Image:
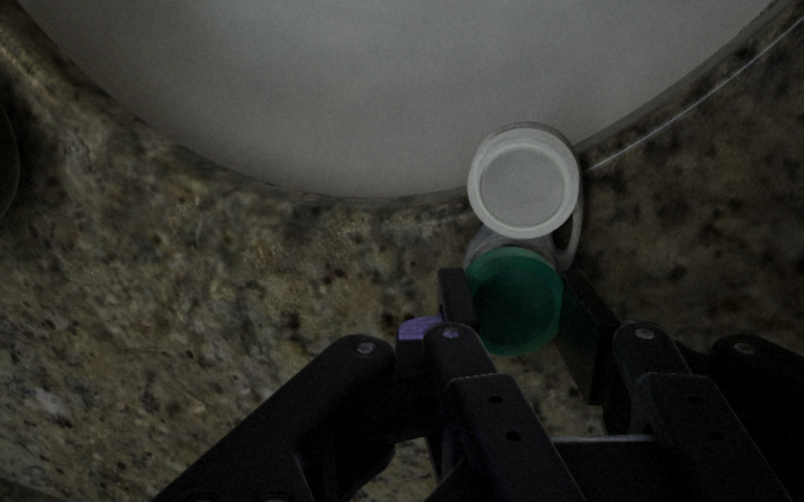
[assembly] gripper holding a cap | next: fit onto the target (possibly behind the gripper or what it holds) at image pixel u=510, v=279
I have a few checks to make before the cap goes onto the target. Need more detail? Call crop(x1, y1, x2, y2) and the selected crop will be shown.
crop(440, 180, 640, 380)
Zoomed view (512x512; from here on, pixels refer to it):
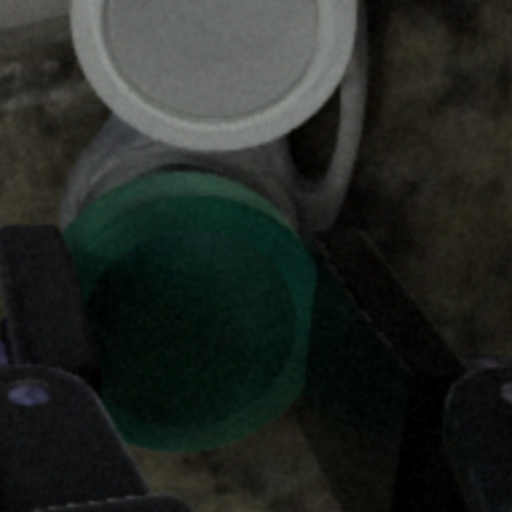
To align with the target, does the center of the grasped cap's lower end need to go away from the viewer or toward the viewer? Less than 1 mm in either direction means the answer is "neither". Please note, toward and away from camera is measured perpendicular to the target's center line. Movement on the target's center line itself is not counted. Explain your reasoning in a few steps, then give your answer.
Leading end at (173, 297), target at (180, 255)
Gap along the axis ≈ 10.3 mm
Pushed straight on, it lands at (184, 253)
Its miss has a component of 3.4 px toward the viewer
Scale that way ≈ 7.16 px/mm
Offset = 3.4 / 7.16 = 0.5 mm
So: neither
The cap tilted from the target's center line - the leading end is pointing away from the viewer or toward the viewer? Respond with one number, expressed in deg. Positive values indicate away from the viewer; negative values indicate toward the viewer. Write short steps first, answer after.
Leading end at (173, 297)
10 mm back along its center line: (189, 335)
If it were straight, that would be at (161, 344)
The difference has a component of 13.8 px toward the viewer
At about 7.69 px/mm, that's 13.8 / 7.69 = 1.8 mm
Its tail end leans asin(1.8 / 10) = 10° that way, so its leading end points away from the viewer
So: +10
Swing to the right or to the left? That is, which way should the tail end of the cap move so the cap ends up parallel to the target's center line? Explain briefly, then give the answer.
Leading end at (173, 297)
10 mm back along its center line: (189, 335)
If it were straight, that would be at (161, 344)
The difference has a component of 25.1 px to the right
At about 9.4 px/mm, that's 25.1 / 9.4 = 2.7 mm
Its tail end leans asin(2.7 / 10) = 16° that way, so its leading end points to the left
So: Left
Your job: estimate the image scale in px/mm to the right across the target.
8.4
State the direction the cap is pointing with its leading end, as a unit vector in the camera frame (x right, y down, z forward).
[-0.01, -0.33, 0.94]
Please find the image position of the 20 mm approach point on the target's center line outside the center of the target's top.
(157, 345)
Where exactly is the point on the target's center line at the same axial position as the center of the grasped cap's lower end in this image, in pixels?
(169, 300)
